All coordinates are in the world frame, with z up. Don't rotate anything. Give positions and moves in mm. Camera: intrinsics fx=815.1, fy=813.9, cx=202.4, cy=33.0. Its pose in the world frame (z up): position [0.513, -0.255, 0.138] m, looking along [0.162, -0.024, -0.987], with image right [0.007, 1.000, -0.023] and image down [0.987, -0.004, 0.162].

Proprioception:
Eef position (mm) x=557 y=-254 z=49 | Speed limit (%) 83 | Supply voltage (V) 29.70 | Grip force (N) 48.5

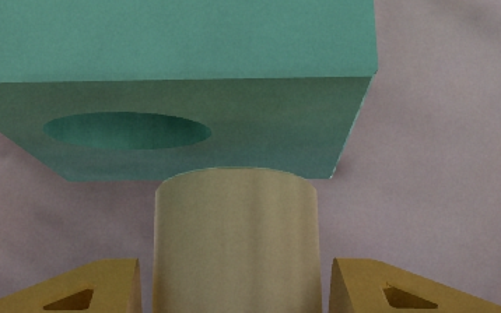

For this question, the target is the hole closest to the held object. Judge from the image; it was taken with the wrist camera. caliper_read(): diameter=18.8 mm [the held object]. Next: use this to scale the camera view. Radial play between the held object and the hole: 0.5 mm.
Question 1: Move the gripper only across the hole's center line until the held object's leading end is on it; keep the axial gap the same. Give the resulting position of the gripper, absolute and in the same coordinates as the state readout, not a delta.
x=556 y=-267 z=51
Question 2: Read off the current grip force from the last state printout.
48.5 N
